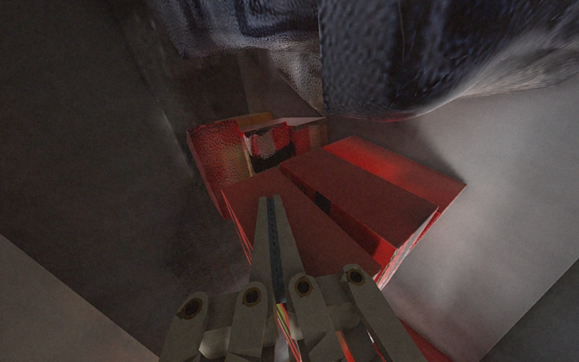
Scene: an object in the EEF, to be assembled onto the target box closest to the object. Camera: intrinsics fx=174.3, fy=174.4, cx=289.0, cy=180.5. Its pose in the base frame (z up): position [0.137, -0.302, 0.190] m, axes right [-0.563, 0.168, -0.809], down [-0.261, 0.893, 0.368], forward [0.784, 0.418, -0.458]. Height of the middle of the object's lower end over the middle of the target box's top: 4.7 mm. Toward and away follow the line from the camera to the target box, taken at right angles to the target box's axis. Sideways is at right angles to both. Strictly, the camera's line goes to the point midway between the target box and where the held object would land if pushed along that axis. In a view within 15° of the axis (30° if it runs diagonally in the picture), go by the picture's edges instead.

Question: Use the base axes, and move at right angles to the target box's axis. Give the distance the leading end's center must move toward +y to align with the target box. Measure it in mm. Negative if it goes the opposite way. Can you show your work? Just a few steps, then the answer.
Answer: Move toward the bottom of the picture ≈ -0.3 mm, along [-0.77, 0.63, 0.00]
Move away from the viewer ≈ -5.9 mm, along [0.63, 0.77, 0.00]
y: -0.3 × 0.63 + -5.9 × 0.77 = -4.7 mm
Answer: -4.7

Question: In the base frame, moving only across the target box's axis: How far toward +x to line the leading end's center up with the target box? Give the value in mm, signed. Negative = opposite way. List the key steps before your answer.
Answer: Move toward the bottom of the picture ≈ -0.3 mm, along [-0.77, 0.63, 0.00]
Move away from the viewer ≈ -5.9 mm, along [0.63, 0.77, 0.00]
x: -0.3 × -0.77 + -5.9 × 0.63 = -3.5 mm
Answer: -3.5

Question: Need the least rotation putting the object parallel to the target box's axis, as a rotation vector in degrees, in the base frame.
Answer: [1, -3, 0]

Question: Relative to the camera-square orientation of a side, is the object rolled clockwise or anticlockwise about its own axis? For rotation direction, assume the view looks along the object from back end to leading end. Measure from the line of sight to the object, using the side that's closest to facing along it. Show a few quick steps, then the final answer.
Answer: Across its leading end, its midline runs from (279, 206) to (360, 302)
Square to the camera, that would run from (280, 194) to (349, 305)
So it's rolled about 24° anticlockwise
Answer: Anticlockwise

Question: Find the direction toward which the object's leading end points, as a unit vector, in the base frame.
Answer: [-0.05, -0.02, -1.00]

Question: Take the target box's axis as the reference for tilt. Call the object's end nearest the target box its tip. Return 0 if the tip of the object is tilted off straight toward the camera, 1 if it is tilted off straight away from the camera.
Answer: 0

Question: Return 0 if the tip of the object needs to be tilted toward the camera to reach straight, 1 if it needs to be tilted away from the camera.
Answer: 1

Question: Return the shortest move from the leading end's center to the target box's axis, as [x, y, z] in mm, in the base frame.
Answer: [-3.5, -4.8, 0.0]

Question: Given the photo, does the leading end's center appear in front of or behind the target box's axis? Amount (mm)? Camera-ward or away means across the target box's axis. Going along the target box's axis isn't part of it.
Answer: Hard to tell from this view: somewhere between 2.0 mm in front and 8.0 mm behind. I'd look again from closer, or from another side.

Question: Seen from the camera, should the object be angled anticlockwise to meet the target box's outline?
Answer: Yes

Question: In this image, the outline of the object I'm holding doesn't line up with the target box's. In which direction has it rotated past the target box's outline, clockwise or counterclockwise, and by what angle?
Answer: Clockwise, 2°.
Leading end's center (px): (310, 243)
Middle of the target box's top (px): (316, 239)
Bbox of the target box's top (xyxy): [278, 162, 398, 320]
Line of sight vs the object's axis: 69°
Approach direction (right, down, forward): [0.81, -0.37, 0.46]
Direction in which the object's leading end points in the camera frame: [0.84, -0.37, 0.41]
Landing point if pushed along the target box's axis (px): (314, 240)
